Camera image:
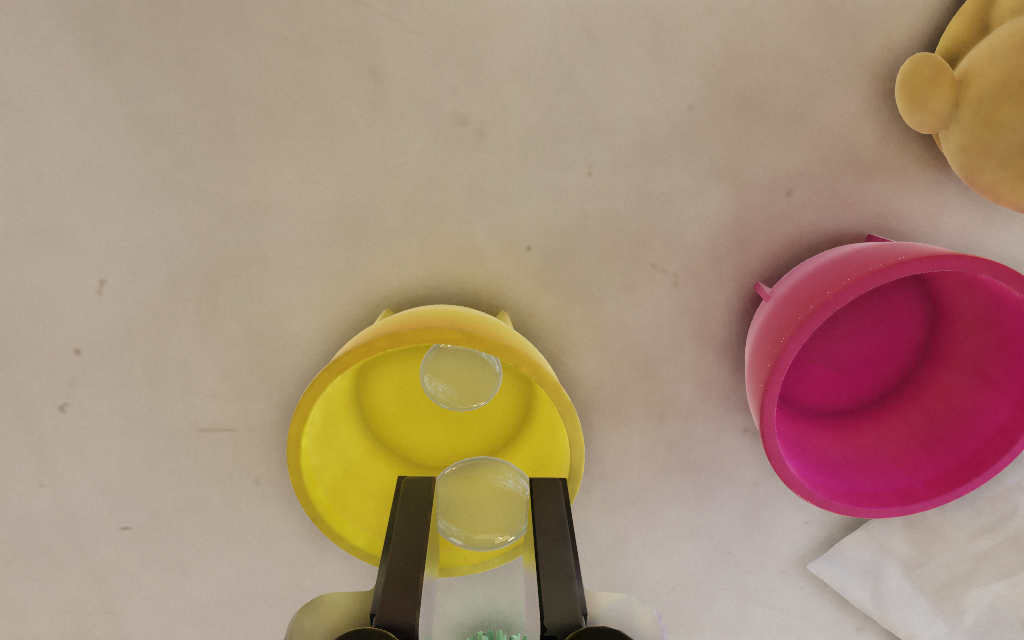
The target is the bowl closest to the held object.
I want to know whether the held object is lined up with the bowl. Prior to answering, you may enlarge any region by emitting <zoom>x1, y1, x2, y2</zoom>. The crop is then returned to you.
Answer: <zoom>210, 50, 800, 640</zoom>
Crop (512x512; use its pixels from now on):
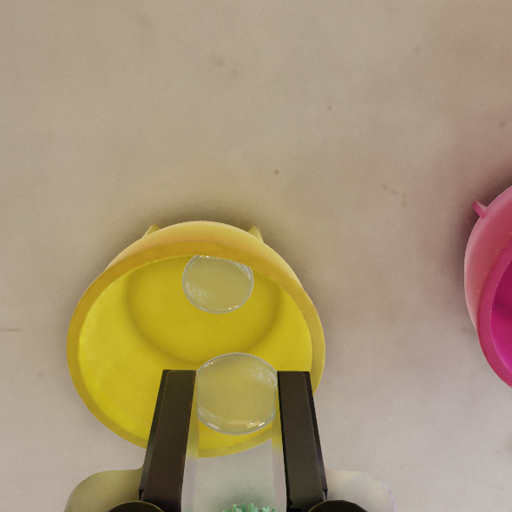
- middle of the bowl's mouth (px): (196, 360)
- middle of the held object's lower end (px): (236, 386)
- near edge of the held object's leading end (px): (239, 348)
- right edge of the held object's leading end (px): (281, 387)
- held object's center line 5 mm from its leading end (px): (236, 400)
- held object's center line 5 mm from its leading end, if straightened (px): (236, 400)
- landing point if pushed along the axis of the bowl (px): (236, 369)
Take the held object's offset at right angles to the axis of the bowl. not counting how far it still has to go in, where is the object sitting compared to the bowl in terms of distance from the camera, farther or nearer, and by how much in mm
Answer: farther, 2 mm
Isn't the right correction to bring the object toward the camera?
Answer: Yes
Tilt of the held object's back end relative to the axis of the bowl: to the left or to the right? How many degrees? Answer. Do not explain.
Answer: left, 1 degree
